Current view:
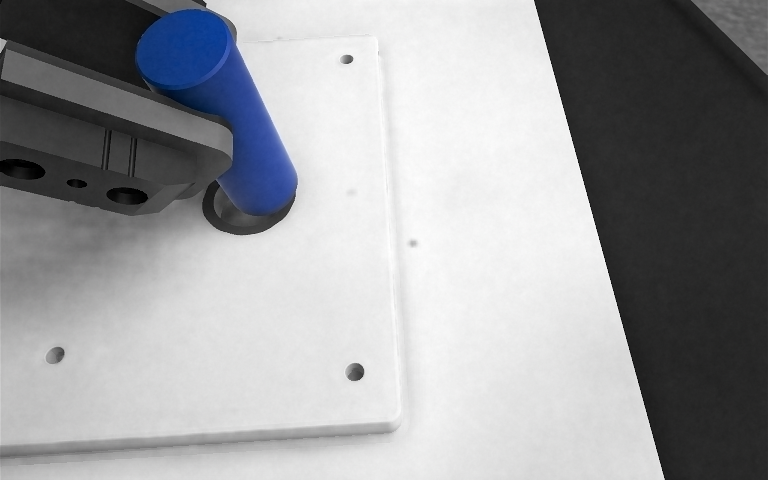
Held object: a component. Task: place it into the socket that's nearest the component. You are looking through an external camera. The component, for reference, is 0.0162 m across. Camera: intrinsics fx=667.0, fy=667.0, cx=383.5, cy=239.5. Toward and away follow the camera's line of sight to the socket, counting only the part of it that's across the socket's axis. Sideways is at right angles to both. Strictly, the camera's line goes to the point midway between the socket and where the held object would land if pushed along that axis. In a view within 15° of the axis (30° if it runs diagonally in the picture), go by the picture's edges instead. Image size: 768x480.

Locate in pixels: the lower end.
[263, 185]
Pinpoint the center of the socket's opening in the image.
[249, 196]
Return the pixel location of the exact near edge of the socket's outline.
[258, 224]
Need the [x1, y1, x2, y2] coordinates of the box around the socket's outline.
[213, 168, 285, 226]
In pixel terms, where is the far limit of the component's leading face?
[253, 157]
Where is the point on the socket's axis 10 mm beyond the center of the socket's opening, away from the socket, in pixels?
[239, 169]
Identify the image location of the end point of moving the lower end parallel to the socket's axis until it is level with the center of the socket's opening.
[267, 195]
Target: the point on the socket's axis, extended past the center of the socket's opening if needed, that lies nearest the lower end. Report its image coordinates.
[245, 185]
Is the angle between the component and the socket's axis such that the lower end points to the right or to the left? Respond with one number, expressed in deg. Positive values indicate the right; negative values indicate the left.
7
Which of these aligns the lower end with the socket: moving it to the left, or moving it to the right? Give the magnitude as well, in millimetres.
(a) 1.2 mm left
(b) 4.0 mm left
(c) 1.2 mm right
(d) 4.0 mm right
b
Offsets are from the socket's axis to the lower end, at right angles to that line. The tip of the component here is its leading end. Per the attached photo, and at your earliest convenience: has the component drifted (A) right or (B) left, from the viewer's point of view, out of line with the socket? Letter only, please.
A
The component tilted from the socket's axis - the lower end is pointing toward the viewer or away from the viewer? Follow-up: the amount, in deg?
away, 9 degrees
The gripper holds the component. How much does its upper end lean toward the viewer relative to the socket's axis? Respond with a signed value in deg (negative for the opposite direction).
9
